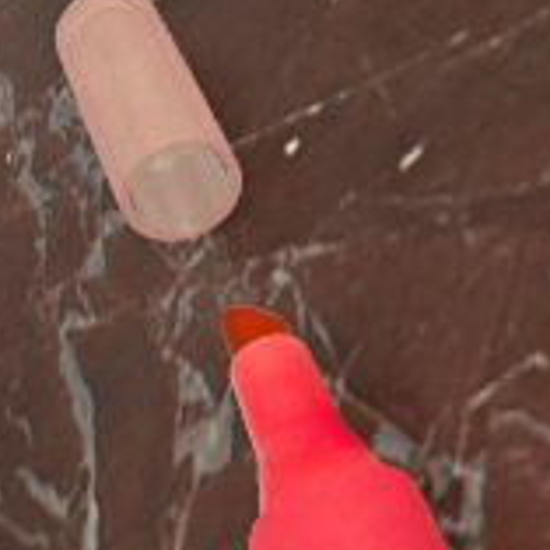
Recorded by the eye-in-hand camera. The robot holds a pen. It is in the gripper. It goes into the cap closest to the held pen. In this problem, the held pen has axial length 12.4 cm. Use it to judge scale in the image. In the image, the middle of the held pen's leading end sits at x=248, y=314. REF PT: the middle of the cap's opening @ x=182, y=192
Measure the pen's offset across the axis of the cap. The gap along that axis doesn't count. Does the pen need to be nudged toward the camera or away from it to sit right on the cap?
Away from it
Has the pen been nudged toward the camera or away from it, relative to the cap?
Toward it
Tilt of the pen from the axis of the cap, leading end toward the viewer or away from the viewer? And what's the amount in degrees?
away, 2.0 degrees
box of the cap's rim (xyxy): [133, 150, 229, 231]
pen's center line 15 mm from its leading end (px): x=294, y=425
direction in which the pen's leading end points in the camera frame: [-0.34, -0.67, 0.66]
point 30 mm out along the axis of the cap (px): x=264, y=375
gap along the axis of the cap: 26.2 mm
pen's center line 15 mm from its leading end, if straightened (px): x=300, y=426
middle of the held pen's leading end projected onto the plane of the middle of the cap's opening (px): x=176, y=158
